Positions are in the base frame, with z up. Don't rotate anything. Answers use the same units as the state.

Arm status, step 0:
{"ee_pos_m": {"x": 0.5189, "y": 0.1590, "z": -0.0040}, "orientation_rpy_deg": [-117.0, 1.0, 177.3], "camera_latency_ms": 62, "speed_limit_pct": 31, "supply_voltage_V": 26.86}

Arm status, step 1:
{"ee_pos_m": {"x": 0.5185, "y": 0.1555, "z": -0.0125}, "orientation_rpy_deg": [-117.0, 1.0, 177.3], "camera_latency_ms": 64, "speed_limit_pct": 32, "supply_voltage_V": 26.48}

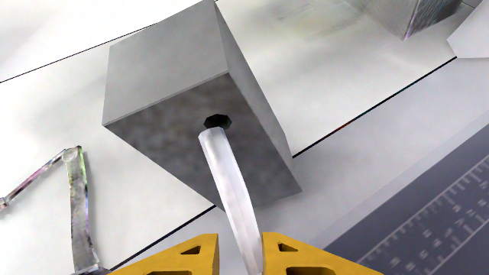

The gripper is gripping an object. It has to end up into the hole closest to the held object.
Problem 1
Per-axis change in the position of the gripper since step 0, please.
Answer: {"x": -0.0004, "y": -0.0035, "z": -0.0085}

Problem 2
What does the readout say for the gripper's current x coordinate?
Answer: 0.5185 m
